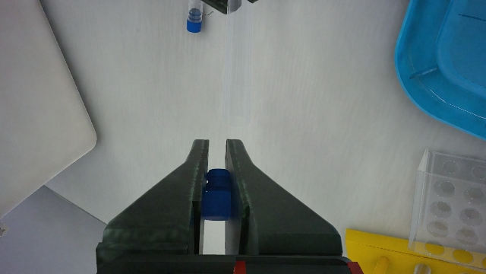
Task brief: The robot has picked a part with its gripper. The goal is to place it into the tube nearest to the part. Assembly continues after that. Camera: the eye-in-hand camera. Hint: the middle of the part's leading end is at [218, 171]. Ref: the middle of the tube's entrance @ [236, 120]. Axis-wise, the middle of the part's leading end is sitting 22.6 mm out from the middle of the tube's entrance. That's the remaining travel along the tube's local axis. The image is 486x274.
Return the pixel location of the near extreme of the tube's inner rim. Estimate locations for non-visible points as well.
[236, 115]

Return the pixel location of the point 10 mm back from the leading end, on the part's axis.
[218, 197]

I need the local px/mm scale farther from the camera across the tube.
1.0

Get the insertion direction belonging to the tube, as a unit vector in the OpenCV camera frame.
[0.03, -0.93, 0.37]

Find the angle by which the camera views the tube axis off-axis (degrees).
66

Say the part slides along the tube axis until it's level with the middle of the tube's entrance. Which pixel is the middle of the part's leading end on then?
[221, 116]

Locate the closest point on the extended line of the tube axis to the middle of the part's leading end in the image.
[234, 174]

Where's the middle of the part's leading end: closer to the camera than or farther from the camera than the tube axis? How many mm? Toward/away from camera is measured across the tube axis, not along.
3.1 mm closer

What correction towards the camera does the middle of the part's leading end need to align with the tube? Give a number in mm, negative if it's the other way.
-3.1

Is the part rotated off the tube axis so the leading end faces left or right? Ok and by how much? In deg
2 deg left
